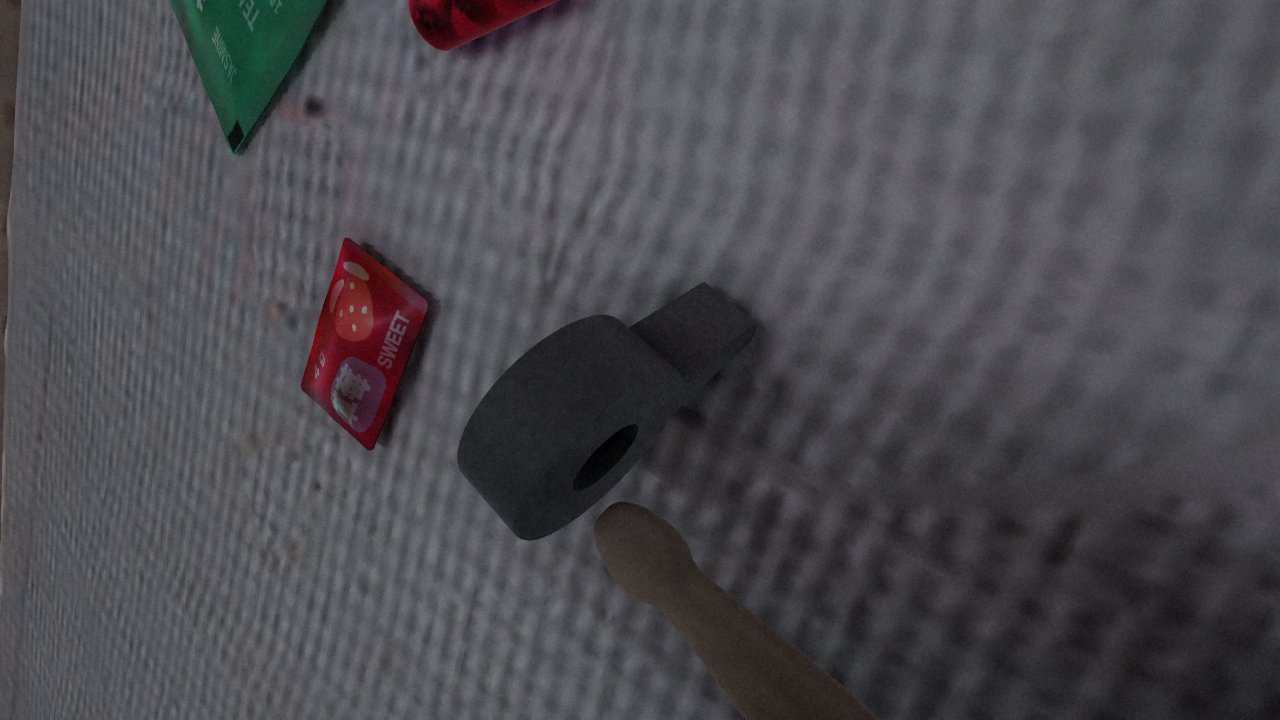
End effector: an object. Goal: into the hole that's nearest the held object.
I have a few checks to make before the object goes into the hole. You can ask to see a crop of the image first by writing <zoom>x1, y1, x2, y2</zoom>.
<zoom>450, 310, 860, 720</zoom>
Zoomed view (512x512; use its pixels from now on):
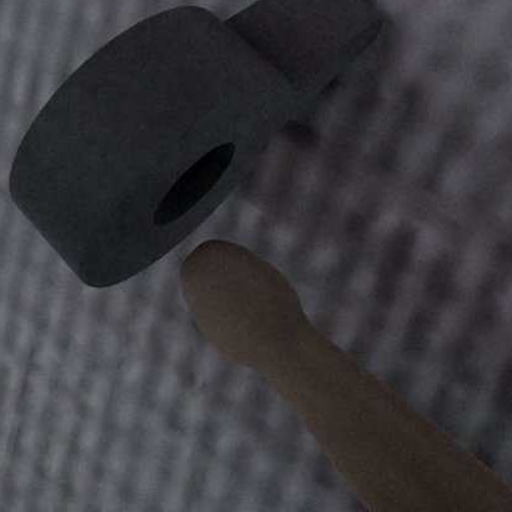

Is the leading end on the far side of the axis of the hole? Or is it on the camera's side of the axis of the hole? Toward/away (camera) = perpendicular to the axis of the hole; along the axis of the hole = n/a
far side

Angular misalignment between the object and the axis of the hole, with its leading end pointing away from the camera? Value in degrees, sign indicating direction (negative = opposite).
-4
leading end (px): (191, 251)
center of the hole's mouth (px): (195, 184)
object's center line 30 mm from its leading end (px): (352, 415)
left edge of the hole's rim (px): (155, 225)
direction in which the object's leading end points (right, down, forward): [-0.72, -0.64, 0.28]
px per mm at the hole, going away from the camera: 2.0
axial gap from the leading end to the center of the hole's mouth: 4.9 mm
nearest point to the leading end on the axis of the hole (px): (220, 209)
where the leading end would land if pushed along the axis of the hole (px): (168, 227)
